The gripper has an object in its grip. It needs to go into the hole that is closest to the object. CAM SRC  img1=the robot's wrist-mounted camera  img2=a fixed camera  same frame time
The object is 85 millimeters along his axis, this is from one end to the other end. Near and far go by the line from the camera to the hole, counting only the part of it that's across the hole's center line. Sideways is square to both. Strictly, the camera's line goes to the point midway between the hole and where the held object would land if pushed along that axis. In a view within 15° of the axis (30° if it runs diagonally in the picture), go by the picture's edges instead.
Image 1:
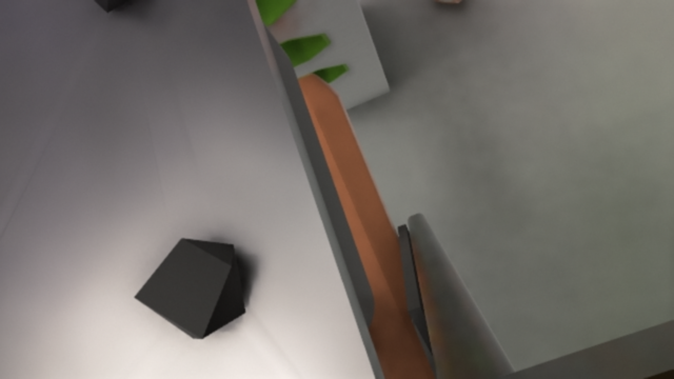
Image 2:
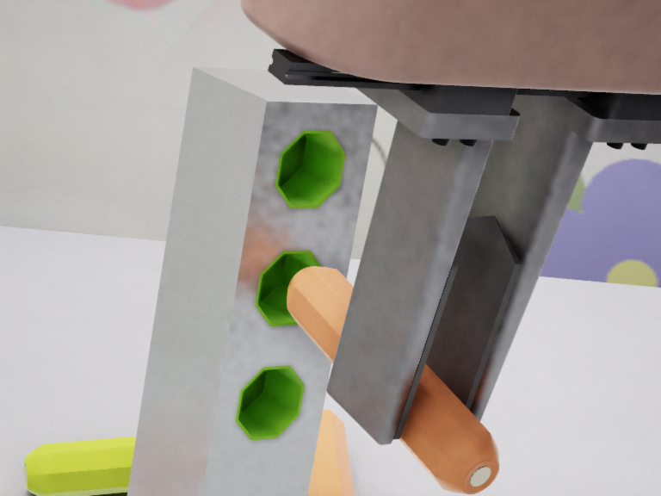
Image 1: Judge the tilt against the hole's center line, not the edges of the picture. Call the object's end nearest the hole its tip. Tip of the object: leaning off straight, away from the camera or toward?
Toward
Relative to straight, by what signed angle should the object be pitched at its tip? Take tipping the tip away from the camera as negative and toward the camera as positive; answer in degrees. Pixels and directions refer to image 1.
-14°
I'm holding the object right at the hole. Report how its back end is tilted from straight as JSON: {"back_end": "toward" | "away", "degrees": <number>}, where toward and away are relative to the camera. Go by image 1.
{"back_end": "away", "degrees": 14}
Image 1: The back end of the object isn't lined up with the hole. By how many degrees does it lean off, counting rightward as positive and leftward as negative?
+2°
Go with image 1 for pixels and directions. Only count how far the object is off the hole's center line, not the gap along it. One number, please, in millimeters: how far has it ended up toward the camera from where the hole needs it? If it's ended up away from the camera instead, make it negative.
+3.6 mm
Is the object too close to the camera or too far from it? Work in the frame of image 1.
Too close
